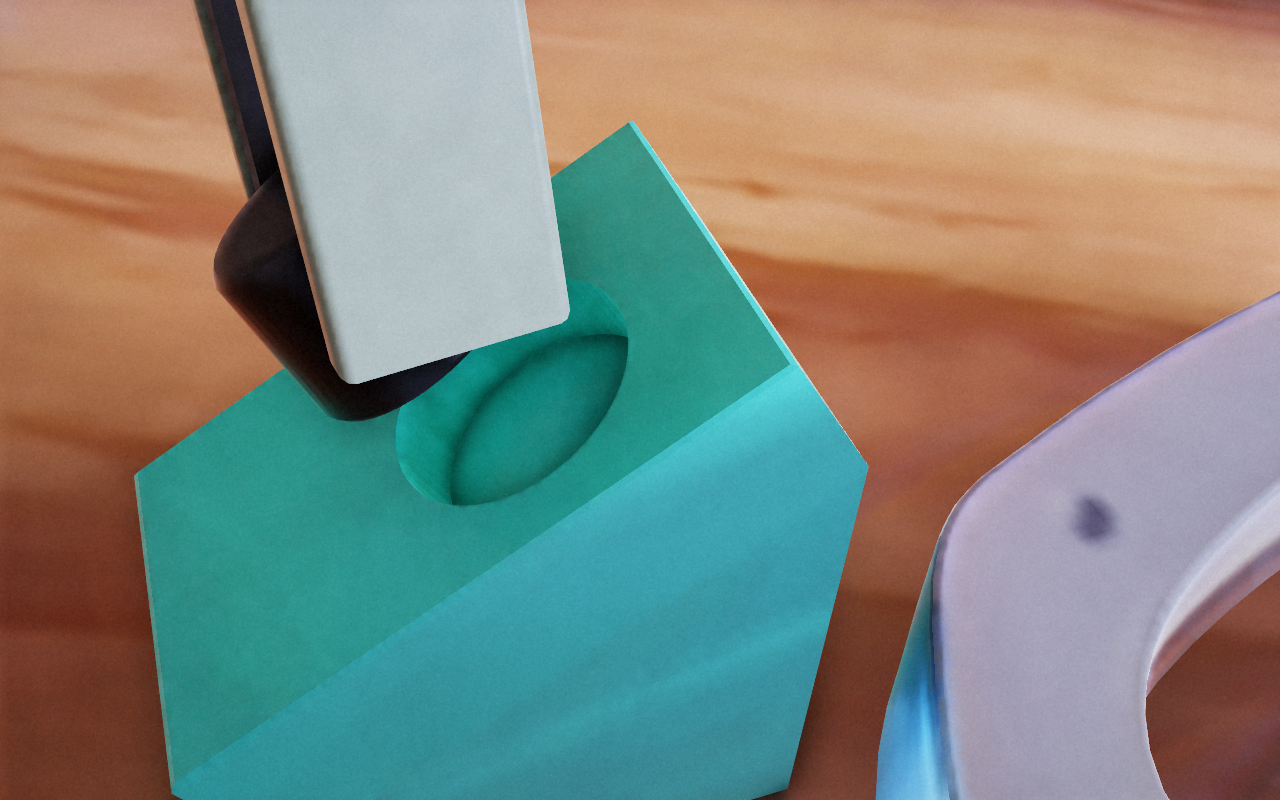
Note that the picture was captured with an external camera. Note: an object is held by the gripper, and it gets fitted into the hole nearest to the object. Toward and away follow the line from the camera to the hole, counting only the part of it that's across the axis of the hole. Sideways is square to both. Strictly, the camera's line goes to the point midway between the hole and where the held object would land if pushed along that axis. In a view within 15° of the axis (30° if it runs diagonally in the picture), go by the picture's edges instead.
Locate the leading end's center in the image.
(420,321)
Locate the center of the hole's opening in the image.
(508,387)
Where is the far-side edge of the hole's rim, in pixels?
(450,328)
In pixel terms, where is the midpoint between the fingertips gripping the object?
(394,255)
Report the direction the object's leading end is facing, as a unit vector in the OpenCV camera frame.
[0.57, 0.63, 0.53]
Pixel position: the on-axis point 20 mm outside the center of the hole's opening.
(409,283)
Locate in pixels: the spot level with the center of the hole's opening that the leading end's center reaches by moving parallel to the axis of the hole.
(497,400)
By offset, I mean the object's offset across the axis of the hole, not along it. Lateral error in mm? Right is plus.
-2.0 mm
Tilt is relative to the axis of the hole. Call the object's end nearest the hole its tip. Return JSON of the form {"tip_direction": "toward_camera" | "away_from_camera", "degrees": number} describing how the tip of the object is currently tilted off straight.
{"tip_direction": "toward_camera", "degrees": 12}
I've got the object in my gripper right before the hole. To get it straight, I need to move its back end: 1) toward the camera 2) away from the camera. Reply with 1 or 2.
1
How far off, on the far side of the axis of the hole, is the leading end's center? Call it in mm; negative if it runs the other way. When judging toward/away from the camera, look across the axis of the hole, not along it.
-0.4
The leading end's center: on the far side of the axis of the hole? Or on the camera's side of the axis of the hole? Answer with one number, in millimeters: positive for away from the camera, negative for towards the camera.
-0.4
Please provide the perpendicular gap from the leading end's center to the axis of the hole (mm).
2.1
